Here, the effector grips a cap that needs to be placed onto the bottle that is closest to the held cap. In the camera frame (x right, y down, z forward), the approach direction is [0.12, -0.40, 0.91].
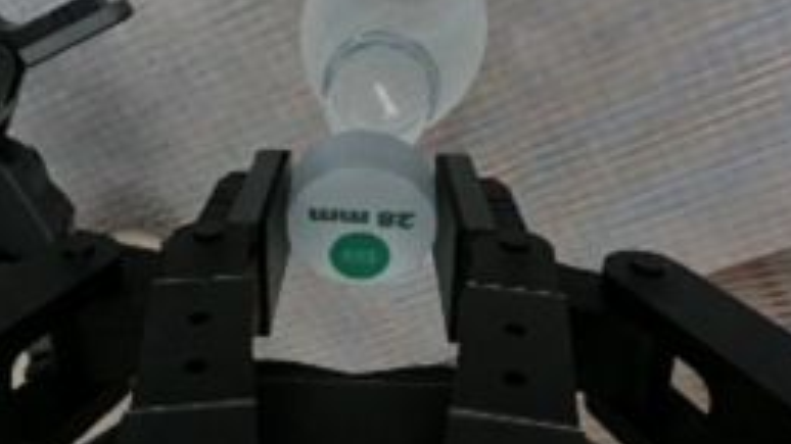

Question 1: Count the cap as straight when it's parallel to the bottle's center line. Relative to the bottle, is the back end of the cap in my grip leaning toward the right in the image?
Yes
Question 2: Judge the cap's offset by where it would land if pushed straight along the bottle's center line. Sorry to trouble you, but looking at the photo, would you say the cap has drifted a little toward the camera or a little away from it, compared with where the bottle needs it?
away
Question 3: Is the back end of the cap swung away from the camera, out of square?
Yes
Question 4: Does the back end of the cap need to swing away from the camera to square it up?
No
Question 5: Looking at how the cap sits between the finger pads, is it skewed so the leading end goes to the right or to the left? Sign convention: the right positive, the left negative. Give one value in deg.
0
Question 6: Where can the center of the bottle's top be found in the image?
[376, 110]
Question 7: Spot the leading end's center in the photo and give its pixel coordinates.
[362, 190]
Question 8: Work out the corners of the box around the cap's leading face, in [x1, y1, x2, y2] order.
[290, 128, 434, 247]
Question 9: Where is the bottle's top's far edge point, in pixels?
[366, 157]
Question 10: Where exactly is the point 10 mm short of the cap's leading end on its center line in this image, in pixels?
[361, 219]
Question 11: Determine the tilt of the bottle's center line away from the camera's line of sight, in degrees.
22
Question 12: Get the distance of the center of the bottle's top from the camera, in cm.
19.1 cm
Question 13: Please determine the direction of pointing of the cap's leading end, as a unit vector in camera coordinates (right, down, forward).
[0.04, -0.51, 0.86]
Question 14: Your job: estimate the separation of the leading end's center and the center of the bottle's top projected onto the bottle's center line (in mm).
34
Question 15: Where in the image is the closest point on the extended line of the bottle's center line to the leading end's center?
[363, 170]
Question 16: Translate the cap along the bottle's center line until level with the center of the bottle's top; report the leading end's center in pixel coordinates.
[375, 128]
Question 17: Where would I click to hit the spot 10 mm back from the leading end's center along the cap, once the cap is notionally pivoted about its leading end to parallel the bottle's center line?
[357, 214]
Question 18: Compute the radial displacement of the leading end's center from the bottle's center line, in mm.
5
